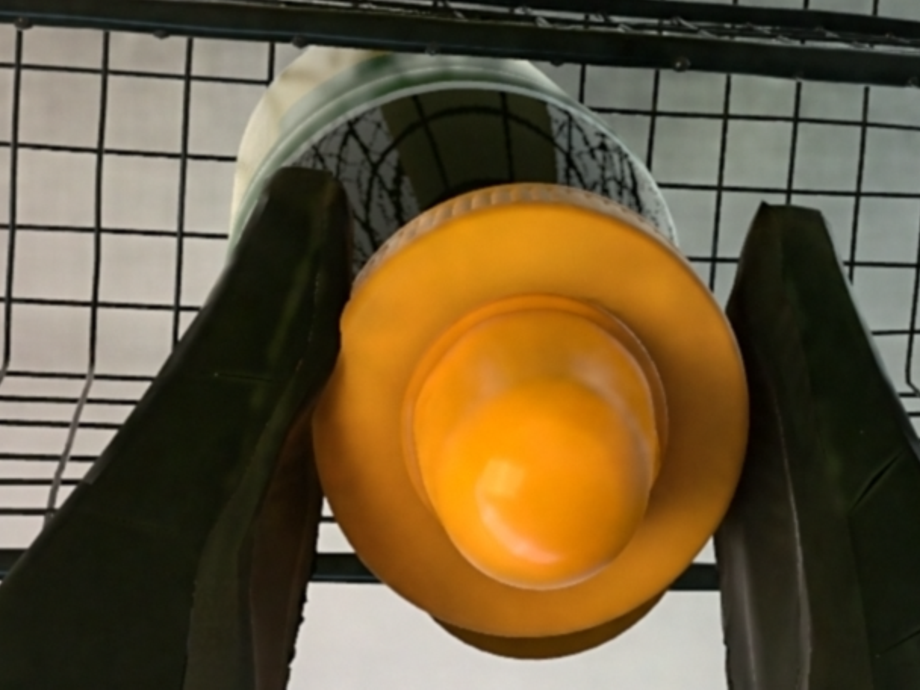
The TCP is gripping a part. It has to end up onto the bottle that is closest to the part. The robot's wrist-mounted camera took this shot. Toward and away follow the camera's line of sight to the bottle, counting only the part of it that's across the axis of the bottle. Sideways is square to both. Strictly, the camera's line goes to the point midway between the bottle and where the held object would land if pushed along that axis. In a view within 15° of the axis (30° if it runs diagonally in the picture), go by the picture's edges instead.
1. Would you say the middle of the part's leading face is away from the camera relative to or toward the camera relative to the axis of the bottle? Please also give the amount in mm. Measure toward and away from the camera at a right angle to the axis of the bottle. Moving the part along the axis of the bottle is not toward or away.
toward, 13.4 mm
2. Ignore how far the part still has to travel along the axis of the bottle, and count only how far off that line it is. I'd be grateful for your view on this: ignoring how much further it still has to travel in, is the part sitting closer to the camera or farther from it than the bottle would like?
closer
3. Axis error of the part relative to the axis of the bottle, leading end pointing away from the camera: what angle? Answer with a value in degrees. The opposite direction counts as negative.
12
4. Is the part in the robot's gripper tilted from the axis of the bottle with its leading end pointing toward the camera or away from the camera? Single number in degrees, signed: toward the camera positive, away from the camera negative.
-12
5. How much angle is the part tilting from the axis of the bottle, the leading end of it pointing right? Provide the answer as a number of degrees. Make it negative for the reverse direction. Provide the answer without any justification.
2
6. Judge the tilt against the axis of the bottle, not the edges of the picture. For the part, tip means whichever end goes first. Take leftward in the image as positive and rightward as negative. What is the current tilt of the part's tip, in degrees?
-2°
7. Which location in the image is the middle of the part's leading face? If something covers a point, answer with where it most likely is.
(529, 384)
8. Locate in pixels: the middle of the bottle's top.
(549, 517)
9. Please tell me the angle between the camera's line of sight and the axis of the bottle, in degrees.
24 deg
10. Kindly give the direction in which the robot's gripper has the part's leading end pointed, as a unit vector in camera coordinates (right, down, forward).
[-0.14, 0.02, 0.99]
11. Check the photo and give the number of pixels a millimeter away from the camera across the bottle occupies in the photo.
11.1
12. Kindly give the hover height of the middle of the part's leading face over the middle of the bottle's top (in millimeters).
5.4 mm
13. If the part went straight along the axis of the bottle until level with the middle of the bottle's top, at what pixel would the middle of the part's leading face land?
(519, 363)
